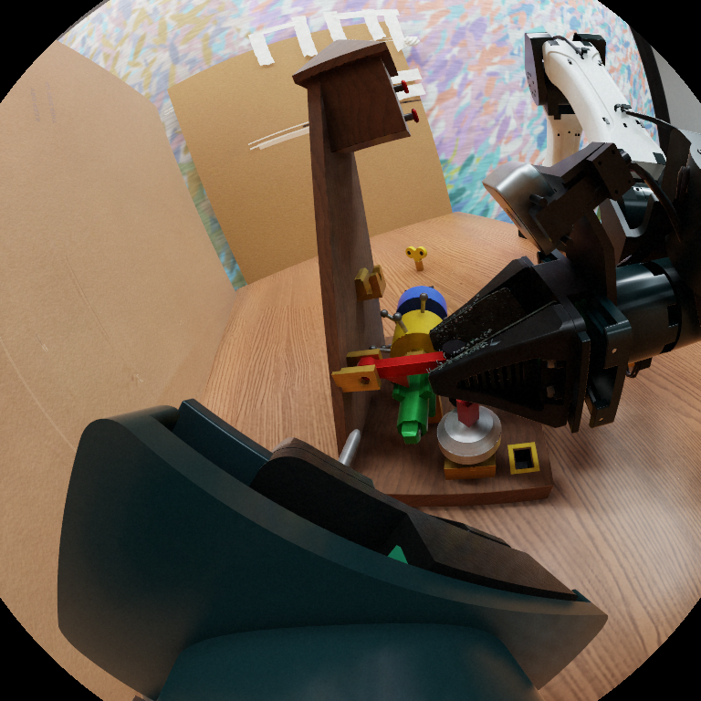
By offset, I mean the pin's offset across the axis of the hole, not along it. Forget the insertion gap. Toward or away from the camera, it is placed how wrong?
Too much toward the camera

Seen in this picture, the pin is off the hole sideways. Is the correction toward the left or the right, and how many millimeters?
Toward the left, 3 mm

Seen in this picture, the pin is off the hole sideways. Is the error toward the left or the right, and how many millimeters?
Toward the right, 3 mm

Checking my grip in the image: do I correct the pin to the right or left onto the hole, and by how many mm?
Left, 3 mm

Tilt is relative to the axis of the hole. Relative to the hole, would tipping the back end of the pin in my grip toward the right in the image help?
Yes
